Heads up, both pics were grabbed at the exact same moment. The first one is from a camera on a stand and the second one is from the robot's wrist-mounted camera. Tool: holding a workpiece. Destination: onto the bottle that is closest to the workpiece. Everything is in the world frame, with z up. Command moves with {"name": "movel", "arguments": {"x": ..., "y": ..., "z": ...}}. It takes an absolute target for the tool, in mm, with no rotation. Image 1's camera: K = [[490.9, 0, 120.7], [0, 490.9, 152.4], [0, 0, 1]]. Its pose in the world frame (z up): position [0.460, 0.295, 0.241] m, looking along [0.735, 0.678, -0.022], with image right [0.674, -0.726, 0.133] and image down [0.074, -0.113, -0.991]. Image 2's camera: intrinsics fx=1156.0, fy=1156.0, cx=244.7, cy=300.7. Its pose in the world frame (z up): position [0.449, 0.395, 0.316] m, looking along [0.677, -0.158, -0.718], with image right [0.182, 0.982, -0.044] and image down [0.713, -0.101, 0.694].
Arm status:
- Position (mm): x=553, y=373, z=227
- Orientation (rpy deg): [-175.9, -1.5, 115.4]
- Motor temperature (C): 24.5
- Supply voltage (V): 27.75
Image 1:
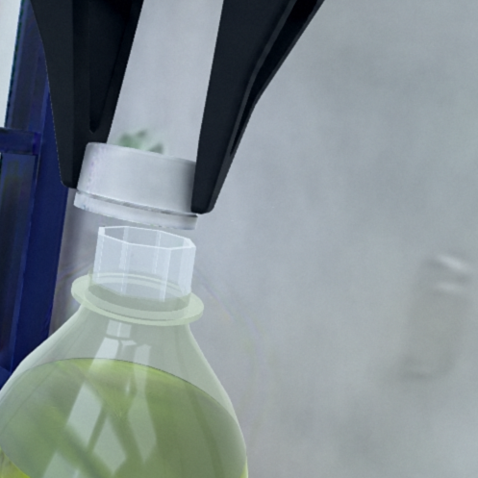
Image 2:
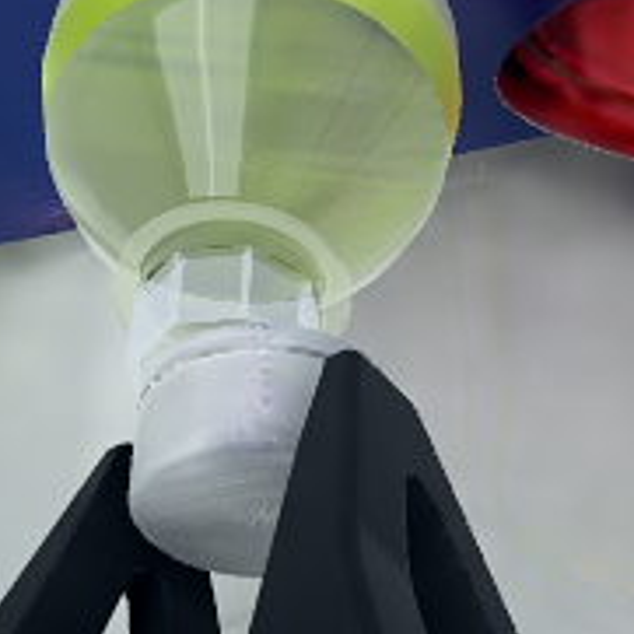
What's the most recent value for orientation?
[-175.9, -1.5, 115.4]
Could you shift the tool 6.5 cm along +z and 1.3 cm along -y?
{"name": "movel", "arguments": {"x": 553, "y": 360, "z": 292}}
